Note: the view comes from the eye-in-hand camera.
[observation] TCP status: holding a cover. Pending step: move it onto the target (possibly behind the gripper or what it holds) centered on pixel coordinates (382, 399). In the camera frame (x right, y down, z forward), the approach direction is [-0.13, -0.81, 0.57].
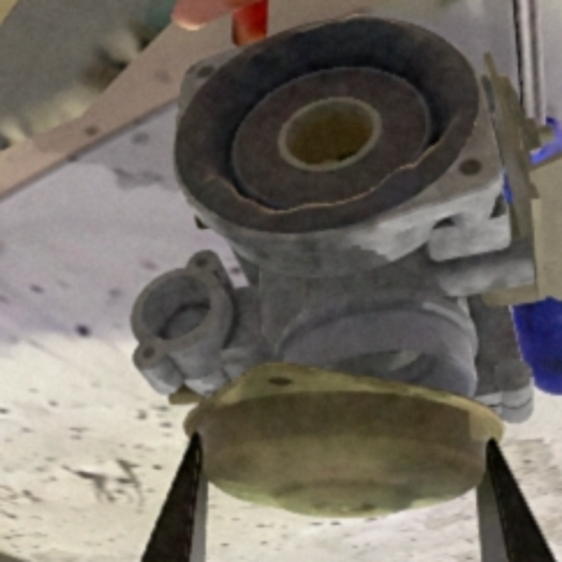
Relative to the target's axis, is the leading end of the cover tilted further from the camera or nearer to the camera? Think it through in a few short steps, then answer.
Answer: Leading end at [344, 434]
10 mm back along its center line: [343, 494]
If it were straight, that would be at [349, 490]
The difference has a component of 4.0 px further from the camera
At about 2.41 px/mm, that's 4.0 / 2.41 = 1.7 mm
Its back end leans asin(1.7 / 10) = 10° that way, so its leading end points nearer to the camera
=> Nearer
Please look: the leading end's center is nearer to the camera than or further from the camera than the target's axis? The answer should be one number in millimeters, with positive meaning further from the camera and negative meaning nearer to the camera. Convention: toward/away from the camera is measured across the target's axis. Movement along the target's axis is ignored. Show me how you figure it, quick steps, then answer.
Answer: Leading end at [344, 434], target at [382, 399]
Gap along the axis ≈ 9.5 mm
Pushed straight on, it lands at [339, 384]
Its miss has a component of 18.7 px nearer to the camera
Scale that way ≈ 2.83 px/mm
Offset = 18.7 / 2.83 = 6.6 mm
=> -6.6
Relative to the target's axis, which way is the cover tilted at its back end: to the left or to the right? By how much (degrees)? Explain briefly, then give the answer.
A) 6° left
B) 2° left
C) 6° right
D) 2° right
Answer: Leading end at [344, 434]
10 mm back along its center line: [343, 494]
If it were straight, that would be at [349, 490]
The difference has a component of 6.7 px to the left
At about 6.29 px/mm, that's 6.7 / 6.29 = 1.1 mm
Its back end leans asin(1.1 / 10) = 6° that way, so its leading end points to the right
=> A
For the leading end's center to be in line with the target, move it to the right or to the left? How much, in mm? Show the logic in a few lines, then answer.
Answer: Leading end at [344, 434], target at [382, 399]
Gap along the axis ≈ 9.5 mm
Pushed straight on, it lands at [339, 384]
Its miss has a component of 41.0 px to the left
Scale that way ≈ 5.79 px/mm
Offset = 41.0 / 5.79 = 7.1 mm
=> 7.1 mm right
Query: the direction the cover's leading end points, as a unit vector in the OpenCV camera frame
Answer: [-0.02, -0.90, 0.44]
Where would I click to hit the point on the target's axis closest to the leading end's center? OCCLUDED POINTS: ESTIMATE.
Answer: [388, 447]
